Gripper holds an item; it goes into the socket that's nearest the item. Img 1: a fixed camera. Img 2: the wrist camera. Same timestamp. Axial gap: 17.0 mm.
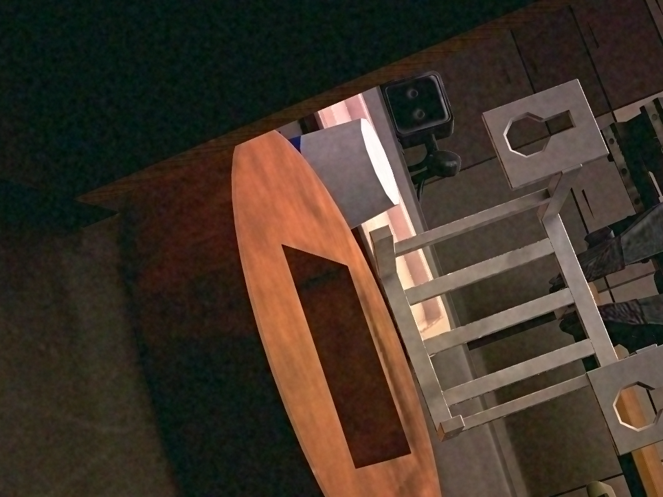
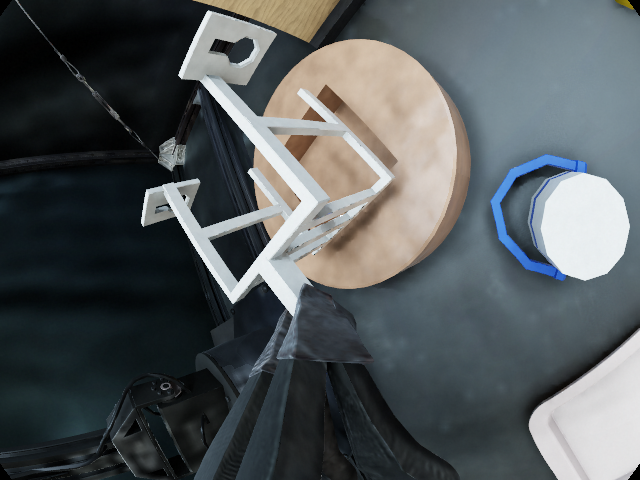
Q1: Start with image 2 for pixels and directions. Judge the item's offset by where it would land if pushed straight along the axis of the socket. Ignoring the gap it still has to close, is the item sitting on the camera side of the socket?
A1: Yes
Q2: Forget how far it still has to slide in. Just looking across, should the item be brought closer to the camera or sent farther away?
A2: farther away
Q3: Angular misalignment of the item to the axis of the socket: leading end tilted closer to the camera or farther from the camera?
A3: farther
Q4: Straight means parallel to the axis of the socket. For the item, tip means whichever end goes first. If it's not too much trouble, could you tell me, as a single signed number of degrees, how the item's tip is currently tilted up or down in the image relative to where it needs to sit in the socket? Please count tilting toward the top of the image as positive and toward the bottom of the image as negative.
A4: +7°
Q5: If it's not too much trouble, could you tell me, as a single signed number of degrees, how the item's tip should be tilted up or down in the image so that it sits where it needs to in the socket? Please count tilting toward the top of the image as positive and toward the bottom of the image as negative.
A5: -7°
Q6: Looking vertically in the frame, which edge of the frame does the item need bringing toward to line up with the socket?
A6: The top edge
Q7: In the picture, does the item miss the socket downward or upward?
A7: It misses downward in the picture.
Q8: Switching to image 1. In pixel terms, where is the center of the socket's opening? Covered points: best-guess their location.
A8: [351, 356]
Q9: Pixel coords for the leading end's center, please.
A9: [406, 344]
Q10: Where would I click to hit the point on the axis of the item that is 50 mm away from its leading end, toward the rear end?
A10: [544, 294]
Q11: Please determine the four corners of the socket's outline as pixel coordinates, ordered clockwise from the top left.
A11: [281, 243], [347, 265], [411, 453], [355, 469]
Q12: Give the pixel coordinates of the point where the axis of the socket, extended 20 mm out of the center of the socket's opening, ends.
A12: [405, 336]
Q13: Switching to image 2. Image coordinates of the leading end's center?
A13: [313, 172]
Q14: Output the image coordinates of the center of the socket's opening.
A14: [324, 159]
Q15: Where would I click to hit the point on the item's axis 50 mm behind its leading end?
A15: [250, 184]
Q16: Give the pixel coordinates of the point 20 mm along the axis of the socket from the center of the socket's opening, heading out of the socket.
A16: [301, 156]
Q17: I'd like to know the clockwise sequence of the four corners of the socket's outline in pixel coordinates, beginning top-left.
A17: [325, 83], [398, 161], [322, 240], [274, 160]
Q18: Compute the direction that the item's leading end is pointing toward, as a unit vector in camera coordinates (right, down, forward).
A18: [0.54, -0.30, 0.79]
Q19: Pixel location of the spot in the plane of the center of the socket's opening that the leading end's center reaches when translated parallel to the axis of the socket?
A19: [332, 174]
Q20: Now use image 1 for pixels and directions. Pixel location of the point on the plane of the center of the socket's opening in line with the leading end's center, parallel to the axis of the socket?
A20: [361, 360]
